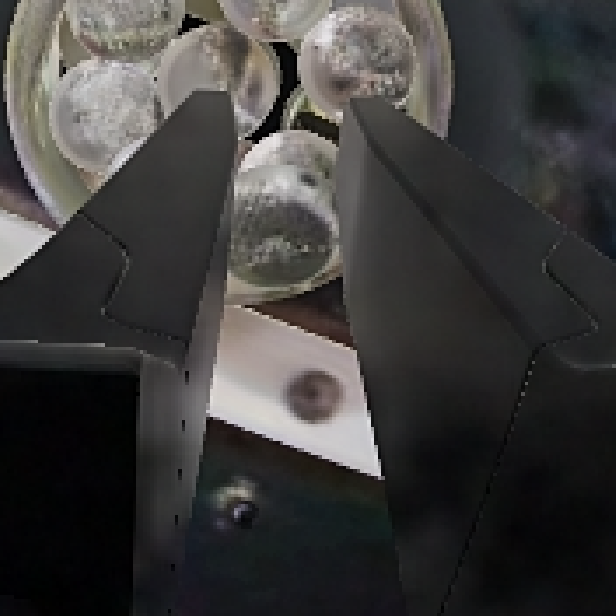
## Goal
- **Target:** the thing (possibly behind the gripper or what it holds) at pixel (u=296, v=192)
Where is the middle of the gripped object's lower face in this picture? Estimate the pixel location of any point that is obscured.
(275, 223)
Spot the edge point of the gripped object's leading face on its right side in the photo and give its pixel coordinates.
(345, 222)
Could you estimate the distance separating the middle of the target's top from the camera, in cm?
13.9 cm
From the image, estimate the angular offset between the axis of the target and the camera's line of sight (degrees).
9
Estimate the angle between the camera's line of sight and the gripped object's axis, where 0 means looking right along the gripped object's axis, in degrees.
30
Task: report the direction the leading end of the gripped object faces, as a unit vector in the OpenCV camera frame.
[0.04, -0.42, 0.91]
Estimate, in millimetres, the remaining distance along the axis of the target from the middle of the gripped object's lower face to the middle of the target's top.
Hard to tell from nearly end-on: probably 7 to 22 mm. A look from the side would settle it.
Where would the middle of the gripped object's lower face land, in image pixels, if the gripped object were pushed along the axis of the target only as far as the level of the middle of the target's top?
(273, 197)
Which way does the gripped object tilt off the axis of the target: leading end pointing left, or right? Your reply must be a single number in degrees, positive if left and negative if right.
+3
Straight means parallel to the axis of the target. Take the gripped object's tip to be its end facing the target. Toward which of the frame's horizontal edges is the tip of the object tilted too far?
Toward the top edge
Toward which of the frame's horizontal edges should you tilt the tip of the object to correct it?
Toward the bottom edge
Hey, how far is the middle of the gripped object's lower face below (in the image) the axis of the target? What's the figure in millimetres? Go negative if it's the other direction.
+0.6
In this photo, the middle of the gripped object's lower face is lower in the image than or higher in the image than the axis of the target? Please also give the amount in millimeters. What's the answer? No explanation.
0.6 mm lower
